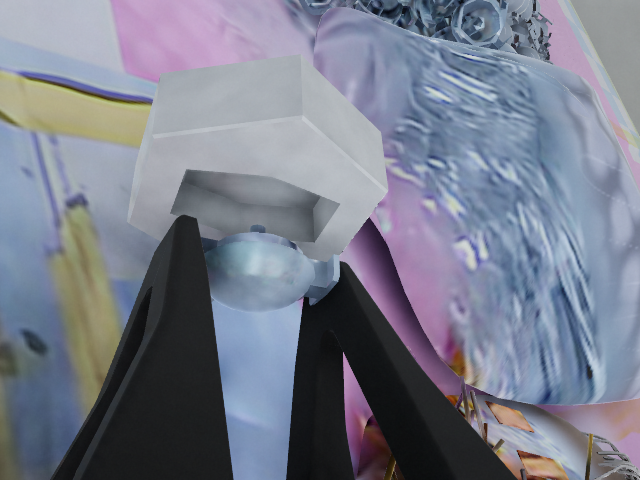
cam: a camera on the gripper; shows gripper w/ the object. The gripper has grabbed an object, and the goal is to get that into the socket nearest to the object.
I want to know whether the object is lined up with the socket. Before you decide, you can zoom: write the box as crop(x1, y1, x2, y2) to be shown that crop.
crop(120, 100, 420, 400)
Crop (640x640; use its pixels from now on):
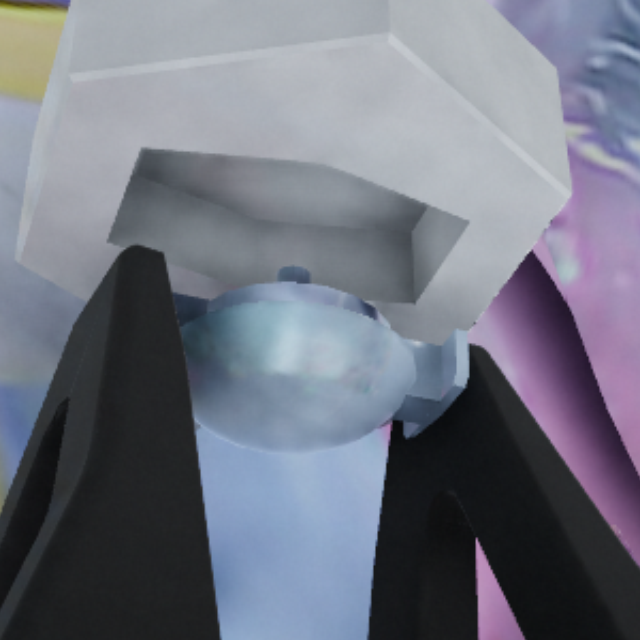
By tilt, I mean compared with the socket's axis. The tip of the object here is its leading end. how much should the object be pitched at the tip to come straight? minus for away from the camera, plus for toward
-3°
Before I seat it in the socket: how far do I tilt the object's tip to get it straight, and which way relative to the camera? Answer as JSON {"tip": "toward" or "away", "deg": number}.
{"tip": "away", "deg": 3}
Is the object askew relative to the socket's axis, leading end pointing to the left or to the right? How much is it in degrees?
1 degree right
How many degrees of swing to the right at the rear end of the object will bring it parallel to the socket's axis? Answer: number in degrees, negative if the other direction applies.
+1
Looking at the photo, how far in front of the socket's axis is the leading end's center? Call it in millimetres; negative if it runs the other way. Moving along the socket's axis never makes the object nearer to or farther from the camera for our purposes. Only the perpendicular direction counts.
-1.6
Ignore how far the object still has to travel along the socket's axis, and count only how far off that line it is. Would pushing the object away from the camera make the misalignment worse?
Yes
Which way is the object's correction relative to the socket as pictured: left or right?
Left
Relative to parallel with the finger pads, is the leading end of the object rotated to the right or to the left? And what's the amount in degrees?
1 degree right
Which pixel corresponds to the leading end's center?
[293, 275]
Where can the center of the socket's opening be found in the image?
[288, 231]
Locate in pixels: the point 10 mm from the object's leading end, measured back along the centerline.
[290, 360]
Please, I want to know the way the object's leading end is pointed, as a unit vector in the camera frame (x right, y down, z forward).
[-0.01, -0.84, 0.54]
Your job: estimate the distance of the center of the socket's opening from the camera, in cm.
15.1 cm
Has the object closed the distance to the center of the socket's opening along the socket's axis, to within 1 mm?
No
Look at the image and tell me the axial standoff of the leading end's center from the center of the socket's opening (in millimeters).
4.4
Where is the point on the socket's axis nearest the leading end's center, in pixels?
[287, 266]
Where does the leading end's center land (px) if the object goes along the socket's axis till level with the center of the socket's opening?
[294, 241]
